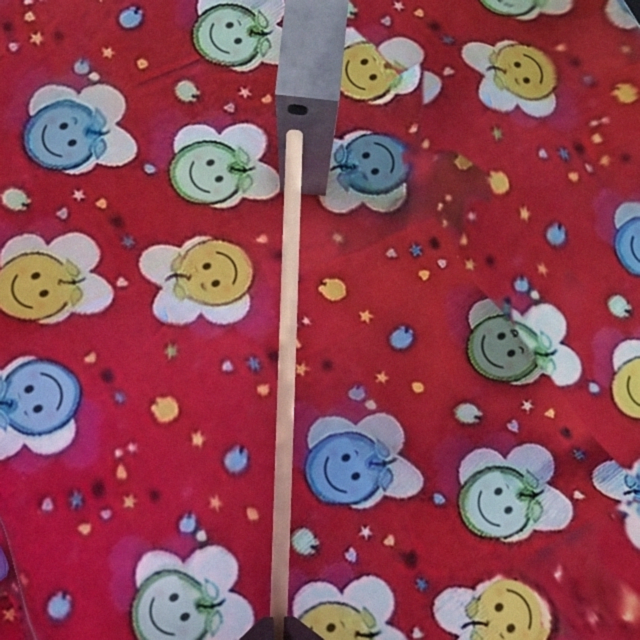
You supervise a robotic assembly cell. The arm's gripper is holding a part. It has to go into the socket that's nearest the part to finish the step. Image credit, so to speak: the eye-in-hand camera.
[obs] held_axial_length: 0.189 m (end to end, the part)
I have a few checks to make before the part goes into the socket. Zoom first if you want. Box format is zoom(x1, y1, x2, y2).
zoom(190, 50, 370, 230)
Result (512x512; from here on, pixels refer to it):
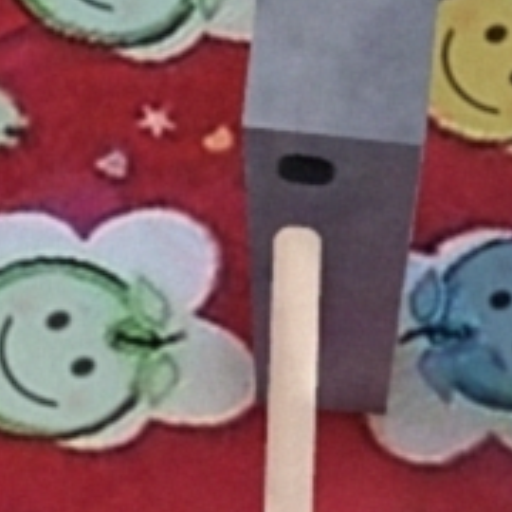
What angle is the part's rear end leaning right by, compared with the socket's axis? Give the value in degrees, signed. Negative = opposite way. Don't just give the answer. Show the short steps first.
Leading end at (297, 235)
20 mm back along its center line: (291, 423)
If it were straight, that would be at (278, 422)
The difference has a component of 13.3 px right
At about 10.1 px/mm, that's 13.3 / 10.1 = 1.3 mm
Its rear end leans asin(1.3 / 20) = 4° that way, so its leading end points left
Final answer: 4
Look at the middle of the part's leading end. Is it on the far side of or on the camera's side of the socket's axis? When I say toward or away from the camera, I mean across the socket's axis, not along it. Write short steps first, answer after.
Leading end at (297, 235), socket at (306, 170)
Gap along the axis ≈ 6.0 mm
Pushed straight in, it lands at (303, 181)
Its miss has a component of 11.5 px away from the camera
Scale that way ≈ 4.86 px/mm
Offset = 11.5 / 4.86 = 2.4 mm
Final answer: Far side
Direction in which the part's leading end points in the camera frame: [0.02, -0.98, 0.18]
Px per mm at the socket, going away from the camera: 4.9
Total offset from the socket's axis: 2.4 mm
